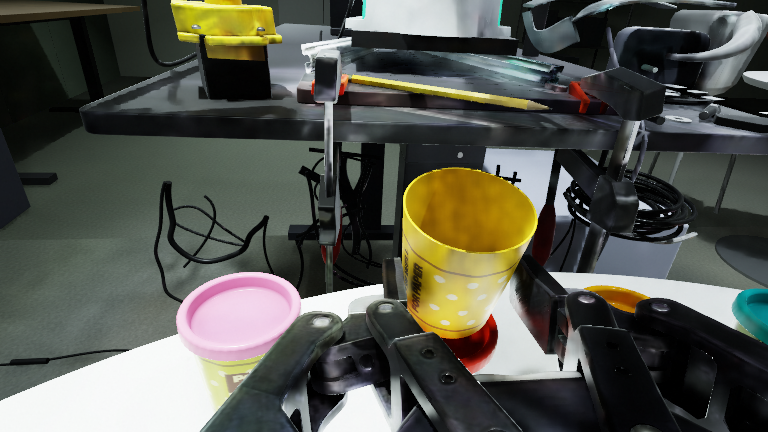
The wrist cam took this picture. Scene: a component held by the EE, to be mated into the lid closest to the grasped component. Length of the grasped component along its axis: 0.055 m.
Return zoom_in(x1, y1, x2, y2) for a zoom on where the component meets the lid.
zoom_in(300, 112, 620, 432)
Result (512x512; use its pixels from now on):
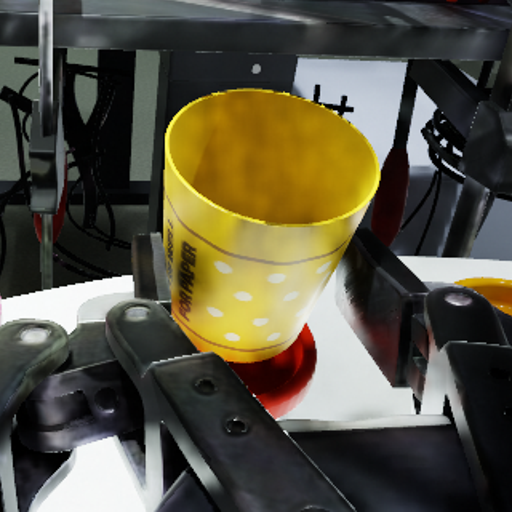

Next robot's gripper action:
Tilt the component's rear end 3 degrees to the left and 13 degrees further from the camera, pivoting on its leading end. Shift the component 2.1 mm to the left and 6.6 mm nearer to the camera. Then push it straight in.

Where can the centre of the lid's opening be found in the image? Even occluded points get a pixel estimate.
(220, 332)

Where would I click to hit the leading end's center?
(232, 305)

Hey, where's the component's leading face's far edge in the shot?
(241, 255)

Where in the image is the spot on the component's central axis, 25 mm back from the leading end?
(248, 243)

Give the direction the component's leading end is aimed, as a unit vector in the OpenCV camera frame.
[-0.06, 0.75, 0.66]

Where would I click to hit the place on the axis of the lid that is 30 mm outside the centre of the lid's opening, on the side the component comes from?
(234, 238)

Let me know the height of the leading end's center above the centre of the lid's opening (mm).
4.5

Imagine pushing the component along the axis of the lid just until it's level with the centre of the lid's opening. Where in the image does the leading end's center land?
(230, 318)
